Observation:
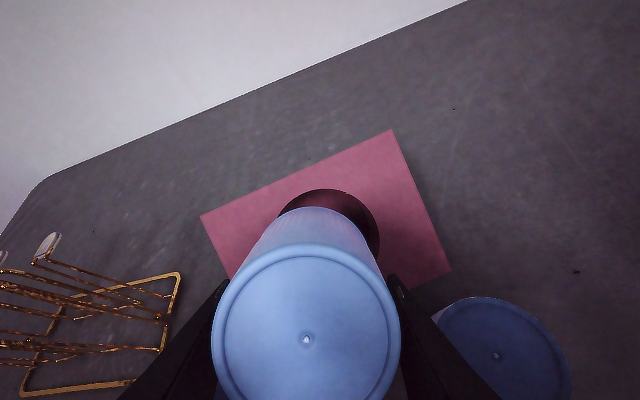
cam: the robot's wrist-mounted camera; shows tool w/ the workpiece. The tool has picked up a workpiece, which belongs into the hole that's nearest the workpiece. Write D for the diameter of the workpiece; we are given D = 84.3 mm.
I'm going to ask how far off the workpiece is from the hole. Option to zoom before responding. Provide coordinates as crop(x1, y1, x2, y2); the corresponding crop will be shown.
crop(90, 30, 460, 400)
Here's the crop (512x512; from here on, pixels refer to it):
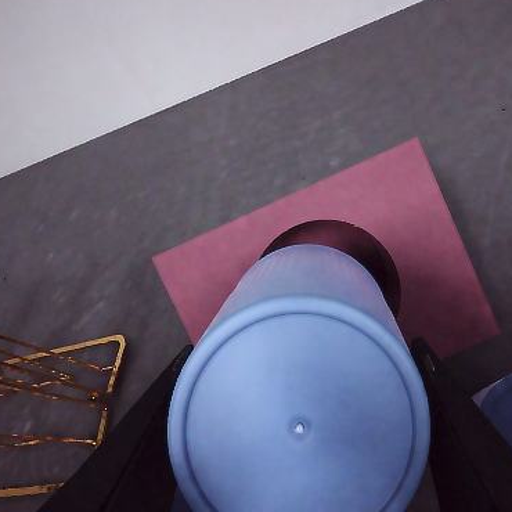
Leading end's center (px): (307, 324)
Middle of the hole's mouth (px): (325, 294)
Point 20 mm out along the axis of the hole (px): (326, 303)
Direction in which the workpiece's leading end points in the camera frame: [-0.01, 0.05, 1.00]
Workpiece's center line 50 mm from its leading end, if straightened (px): (304, 366)
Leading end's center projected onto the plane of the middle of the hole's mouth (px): (308, 314)
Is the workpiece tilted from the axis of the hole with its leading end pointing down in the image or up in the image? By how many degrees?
Down, 6°
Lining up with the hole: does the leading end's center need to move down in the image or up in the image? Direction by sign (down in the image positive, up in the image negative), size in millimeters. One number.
-11.5
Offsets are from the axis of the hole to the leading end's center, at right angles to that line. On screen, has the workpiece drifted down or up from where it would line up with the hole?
Down
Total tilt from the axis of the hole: 6°
